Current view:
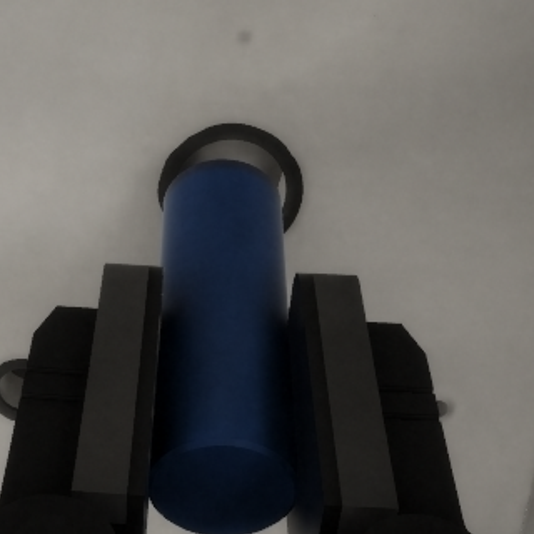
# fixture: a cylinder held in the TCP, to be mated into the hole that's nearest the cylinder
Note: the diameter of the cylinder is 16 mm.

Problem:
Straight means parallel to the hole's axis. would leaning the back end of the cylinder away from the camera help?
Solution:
no
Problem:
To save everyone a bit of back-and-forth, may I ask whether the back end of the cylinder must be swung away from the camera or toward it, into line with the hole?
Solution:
Toward
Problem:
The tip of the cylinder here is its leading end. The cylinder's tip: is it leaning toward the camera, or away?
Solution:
toward
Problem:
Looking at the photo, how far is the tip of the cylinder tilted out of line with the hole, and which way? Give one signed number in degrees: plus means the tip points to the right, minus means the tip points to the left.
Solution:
1.9°
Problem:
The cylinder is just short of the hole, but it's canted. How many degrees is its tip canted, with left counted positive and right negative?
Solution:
-1.9°
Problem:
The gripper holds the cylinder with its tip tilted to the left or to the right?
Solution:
The tip is tilted to the right.
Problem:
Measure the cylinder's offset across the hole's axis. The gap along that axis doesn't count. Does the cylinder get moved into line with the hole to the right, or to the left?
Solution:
right
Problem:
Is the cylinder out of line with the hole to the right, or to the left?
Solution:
left
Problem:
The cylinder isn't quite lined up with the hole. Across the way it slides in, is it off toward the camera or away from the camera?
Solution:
toward
